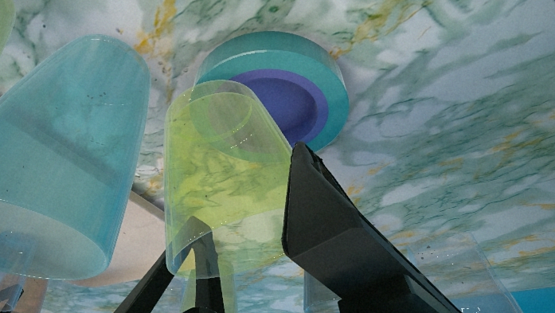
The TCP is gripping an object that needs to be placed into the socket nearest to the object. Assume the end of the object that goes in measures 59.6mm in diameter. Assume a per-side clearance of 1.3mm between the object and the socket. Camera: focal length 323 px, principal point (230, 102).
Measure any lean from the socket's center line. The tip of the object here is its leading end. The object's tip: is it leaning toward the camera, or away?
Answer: toward
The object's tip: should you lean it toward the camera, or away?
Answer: away
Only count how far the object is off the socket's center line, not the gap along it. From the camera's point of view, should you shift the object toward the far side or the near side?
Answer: The far side
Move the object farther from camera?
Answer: Yes
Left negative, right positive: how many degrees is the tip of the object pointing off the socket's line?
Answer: -20°
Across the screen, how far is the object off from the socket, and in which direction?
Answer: 34 mm to the left
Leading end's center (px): (211, 112)
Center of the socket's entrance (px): (267, 116)
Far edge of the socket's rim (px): (262, 147)
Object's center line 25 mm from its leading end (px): (222, 146)
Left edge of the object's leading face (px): (165, 121)
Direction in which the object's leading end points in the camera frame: [-0.27, -0.72, 0.64]
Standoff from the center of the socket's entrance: 9 mm
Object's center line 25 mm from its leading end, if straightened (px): (206, 145)
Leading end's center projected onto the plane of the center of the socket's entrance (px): (213, 101)
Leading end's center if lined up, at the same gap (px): (267, 127)
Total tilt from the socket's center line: 21°
